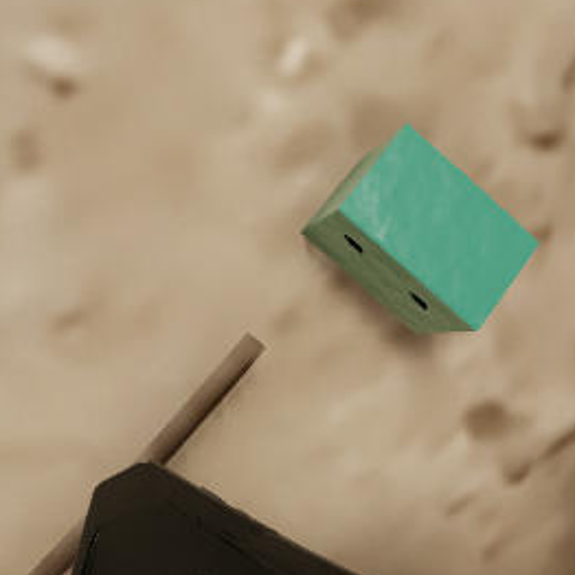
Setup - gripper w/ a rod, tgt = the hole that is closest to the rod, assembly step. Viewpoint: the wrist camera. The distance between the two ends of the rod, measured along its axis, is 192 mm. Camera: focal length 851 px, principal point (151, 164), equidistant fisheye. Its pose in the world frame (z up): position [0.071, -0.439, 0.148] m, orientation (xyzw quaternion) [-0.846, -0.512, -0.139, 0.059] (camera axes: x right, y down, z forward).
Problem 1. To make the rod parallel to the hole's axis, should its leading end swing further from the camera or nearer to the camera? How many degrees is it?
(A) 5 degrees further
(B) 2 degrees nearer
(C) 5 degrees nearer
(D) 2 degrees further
C
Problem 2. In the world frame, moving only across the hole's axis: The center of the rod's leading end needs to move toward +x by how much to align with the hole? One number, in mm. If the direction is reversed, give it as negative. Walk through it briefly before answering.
Move to the right ≈ 1.7 mm, along [0.83, 0.29, 0.47]
Move further from the camera ≈ 0.0 mm, along [0.44, 0.15, -0.88]
x: 1.7 × 0.83 + 0.0 × 0.44 = 1.4 mm
So: 1.4
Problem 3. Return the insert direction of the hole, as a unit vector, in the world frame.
[-0.33, 0.94, 0.00]
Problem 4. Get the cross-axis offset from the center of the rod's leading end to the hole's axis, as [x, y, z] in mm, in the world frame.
[1.4, 0.5, 0.8]
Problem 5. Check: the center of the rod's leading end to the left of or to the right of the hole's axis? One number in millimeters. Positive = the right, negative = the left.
-1.7
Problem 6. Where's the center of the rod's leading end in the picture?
(258, 342)
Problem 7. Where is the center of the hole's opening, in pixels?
(353, 243)
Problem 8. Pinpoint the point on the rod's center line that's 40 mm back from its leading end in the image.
(98, 521)
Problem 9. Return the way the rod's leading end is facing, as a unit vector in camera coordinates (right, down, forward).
[0.66, -0.70, 0.25]
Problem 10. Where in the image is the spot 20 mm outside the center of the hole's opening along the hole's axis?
(279, 332)
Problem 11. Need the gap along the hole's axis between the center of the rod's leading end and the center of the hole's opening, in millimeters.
23.6 mm
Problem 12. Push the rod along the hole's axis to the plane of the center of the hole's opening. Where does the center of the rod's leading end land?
(345, 237)
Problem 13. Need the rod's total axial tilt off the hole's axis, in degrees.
5 degrees
